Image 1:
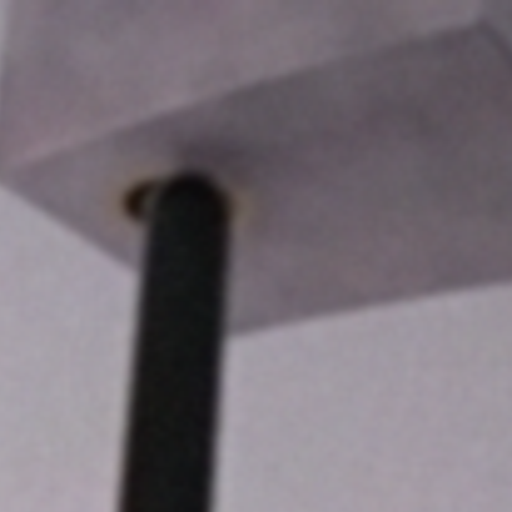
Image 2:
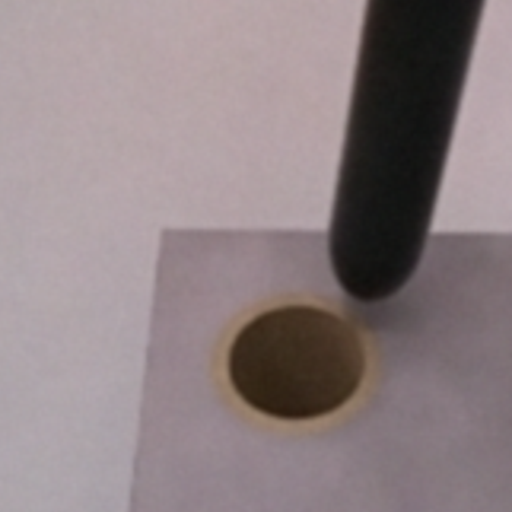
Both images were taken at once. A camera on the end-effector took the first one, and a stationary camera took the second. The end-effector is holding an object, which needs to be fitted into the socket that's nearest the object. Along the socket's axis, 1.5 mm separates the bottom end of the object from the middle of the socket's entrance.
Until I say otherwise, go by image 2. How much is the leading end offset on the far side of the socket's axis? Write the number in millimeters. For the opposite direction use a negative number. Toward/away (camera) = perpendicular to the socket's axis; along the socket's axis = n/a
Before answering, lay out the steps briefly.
Image 2: leading end at [365, 293], socket at [297, 360]
Image 1: leading end at [192, 176], socket at [180, 207]
Let g be the gap along the axis, d the offset away from image 2's camera, and s the offset to the right in image 2
s ≈ 5.2 mm
In image 2 it looks 5.2 mm out along the axis: 0.55 g + 0.84 d - 0.04 s = 5.2
In image 1 it looks -3.0 mm out along the axis: 0.82 g - 0.45 d - 0.35 s = -3.0
Solving: g = 1.5 mm, d = 5.4 mm
Final answer: 5.4
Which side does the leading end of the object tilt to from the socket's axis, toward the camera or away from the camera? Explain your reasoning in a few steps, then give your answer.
If it were straight, the object would be seen about 37° from end-on
It's seen about 45° from end-on
Its back end leans 45 - 37 = 8° away from the camera, so its leading end points toward the camera
Final answer: Toward
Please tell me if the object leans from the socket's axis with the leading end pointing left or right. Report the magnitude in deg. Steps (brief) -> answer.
Leading end at [365, 293]
20 mm back along its center line: [407, 88]
If it were straight, that would be at [377, 111]
The difference has a component of 30.3 px right
At about 15.05 px/mm, that's 30.3 / 15.05 = 2.0 mm
Its back end leans asin(2.0 / 20) = 6° that way, so its leading end points left
Final answer: Left, 6°
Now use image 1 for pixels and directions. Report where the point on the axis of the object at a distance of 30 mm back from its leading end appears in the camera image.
[171, 430]
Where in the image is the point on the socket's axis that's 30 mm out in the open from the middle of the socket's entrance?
[157, 480]
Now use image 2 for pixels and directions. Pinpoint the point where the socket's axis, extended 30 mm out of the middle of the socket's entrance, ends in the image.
[294, 70]
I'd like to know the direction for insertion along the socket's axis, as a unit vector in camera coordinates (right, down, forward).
[-0.08, 0.62, 0.78]
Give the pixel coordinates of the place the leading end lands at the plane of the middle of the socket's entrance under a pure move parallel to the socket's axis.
[365, 304]
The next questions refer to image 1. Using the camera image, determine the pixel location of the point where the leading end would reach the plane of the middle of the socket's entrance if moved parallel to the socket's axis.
[193, 163]
